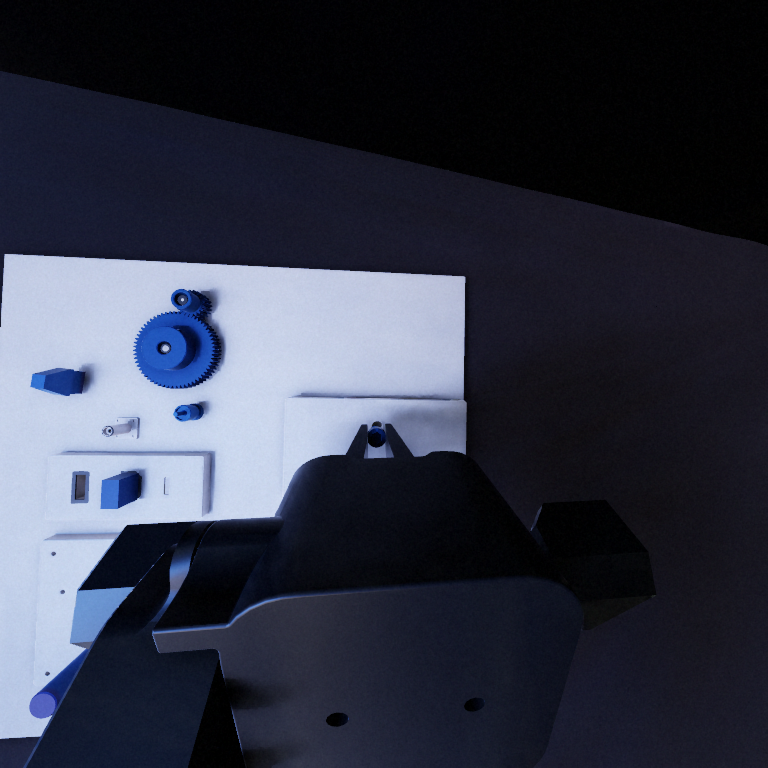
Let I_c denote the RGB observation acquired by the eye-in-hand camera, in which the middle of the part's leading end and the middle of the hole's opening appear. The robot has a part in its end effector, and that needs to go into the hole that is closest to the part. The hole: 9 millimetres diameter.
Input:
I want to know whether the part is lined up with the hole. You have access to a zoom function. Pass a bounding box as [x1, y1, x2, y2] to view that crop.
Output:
[330, 370, 430, 470]
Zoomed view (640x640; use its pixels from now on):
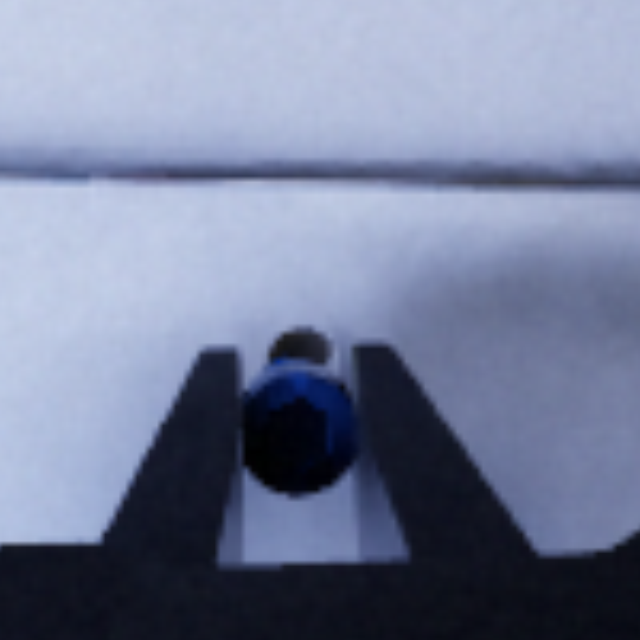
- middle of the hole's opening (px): [302, 363]
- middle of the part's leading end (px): [289, 388]
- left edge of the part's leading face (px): [254, 388]
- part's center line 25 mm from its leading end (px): [297, 428]
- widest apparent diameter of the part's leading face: 69 px
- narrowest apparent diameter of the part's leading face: 67 px
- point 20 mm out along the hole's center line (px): [308, 388]
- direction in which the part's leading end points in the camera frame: [-0.07, 0.02, 1.00]
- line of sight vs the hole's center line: 8.6°

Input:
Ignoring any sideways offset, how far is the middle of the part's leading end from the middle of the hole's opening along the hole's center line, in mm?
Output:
Can't tell exactly from nearly end-on: roughly 6 to 28 mm. A side view would settle it.
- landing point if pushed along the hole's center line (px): [286, 368]

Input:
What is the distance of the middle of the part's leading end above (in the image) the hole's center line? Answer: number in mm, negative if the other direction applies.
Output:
-1
